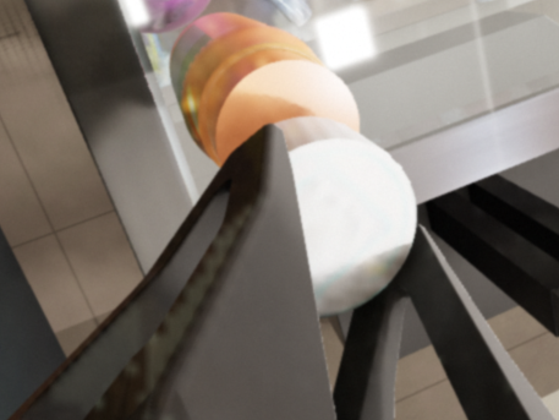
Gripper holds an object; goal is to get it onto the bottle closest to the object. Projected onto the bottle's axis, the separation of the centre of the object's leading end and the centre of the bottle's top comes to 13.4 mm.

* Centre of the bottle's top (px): (290, 134)
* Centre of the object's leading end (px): (301, 198)
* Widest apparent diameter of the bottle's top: 149 px
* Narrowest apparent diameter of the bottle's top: 137 px
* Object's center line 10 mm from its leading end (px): (314, 214)
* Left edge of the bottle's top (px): (215, 139)
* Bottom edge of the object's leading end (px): (301, 275)
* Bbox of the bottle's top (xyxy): [215, 59, 360, 203]
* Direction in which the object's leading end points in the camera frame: [-0.26, -0.25, 0.93]
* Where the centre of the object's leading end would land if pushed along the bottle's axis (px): (287, 179)
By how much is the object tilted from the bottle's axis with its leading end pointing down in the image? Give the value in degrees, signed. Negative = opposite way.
0
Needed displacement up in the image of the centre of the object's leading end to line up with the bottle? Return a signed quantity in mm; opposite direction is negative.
12.5
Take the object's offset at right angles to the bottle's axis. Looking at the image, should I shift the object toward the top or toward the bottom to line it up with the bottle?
Shift it toward the top of the image.
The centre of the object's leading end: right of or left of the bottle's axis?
Left
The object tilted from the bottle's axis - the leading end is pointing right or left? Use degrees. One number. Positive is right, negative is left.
-1
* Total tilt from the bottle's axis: 1 deg
